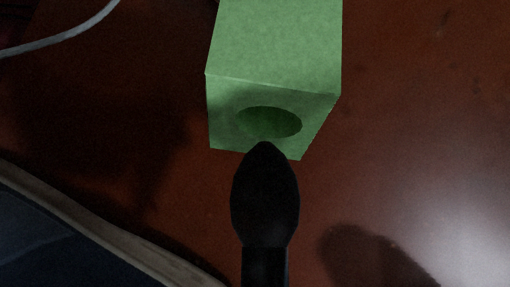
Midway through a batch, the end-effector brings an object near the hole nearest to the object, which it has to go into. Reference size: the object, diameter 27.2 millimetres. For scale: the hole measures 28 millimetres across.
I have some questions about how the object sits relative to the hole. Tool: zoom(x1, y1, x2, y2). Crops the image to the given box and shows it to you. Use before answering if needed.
zoom(170, 50, 400, 280)
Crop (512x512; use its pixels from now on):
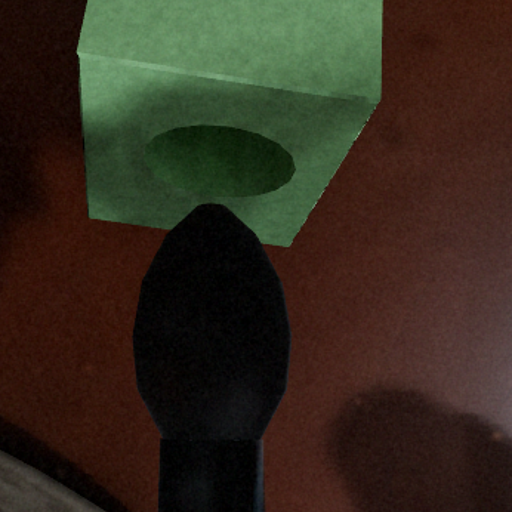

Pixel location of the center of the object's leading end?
(211,207)

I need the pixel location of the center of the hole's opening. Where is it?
(218,164)

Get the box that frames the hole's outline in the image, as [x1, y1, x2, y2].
[144, 125, 294, 197]

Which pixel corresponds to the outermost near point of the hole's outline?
(223,125)

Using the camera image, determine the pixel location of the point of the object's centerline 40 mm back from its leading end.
(211,442)

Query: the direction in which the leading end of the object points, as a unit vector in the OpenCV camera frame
[0.01, -0.96, 0.28]

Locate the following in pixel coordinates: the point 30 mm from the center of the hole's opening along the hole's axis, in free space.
(200,322)

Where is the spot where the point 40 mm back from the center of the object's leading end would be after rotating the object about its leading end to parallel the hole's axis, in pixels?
(184,438)

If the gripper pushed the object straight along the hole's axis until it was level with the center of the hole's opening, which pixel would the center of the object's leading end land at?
(216,163)

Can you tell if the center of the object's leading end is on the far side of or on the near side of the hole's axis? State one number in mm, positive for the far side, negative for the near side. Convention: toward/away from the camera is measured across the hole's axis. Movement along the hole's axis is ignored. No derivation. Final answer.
-0.1

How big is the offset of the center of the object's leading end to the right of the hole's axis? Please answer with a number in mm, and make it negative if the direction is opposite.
-0.4

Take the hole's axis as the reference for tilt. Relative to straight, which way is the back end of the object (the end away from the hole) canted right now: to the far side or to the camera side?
Far side

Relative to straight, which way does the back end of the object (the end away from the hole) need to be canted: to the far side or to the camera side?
Camera side

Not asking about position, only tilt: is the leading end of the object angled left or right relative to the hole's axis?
Left

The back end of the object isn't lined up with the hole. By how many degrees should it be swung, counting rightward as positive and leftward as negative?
-6°

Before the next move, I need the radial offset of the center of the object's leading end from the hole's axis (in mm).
0.5 mm
